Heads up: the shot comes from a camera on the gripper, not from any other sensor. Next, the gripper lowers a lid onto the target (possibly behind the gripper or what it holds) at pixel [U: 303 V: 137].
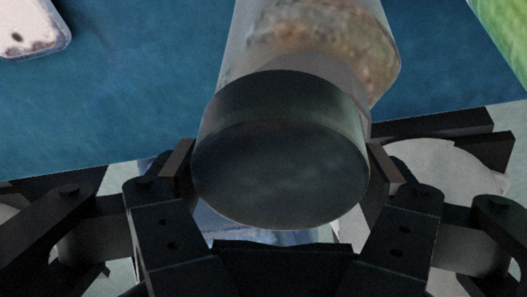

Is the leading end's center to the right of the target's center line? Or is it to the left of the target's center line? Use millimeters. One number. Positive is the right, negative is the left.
-9.3
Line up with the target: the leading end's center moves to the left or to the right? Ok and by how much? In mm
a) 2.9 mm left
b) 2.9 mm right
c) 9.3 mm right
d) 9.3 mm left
c
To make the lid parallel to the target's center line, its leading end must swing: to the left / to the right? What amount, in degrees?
0°
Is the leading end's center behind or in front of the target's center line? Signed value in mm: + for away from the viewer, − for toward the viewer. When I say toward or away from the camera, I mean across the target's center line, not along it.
-8.0
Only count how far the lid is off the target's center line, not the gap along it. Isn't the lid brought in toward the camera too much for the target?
Yes
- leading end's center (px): (280, 135)
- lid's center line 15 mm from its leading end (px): (279, 164)
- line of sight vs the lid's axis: 44°
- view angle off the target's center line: 44°
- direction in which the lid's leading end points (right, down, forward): [0.04, -0.72, 0.69]
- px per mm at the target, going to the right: 2.5
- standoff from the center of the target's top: 6.7 mm
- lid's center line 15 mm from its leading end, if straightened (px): (279, 164)
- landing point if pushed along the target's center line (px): (280, 123)
